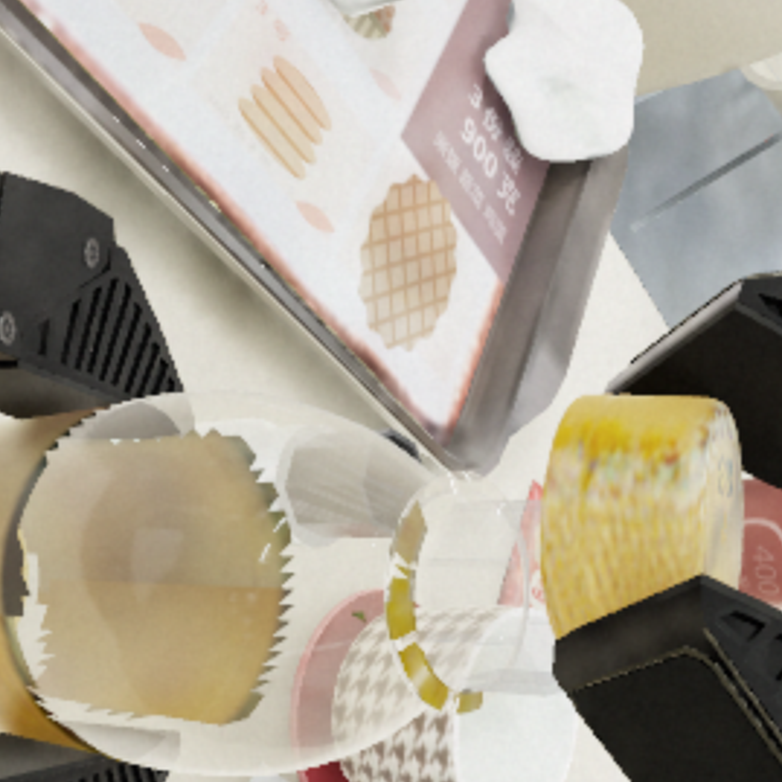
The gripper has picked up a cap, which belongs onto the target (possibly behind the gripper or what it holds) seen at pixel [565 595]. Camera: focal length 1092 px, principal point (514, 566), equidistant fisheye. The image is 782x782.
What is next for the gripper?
Tilt the cap's rear end 12.3° closer to the camera, pivoting on its leading end. Move the cap 8.2 mm down in the image and 6.1 mm farther from the camera. Then slide it straight on.
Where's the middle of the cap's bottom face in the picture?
(582, 526)
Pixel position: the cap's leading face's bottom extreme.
(576, 659)
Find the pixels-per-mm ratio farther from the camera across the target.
4.1
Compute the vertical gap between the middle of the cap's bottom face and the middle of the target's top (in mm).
5.5
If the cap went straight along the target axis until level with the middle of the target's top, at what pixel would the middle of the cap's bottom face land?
(541, 526)
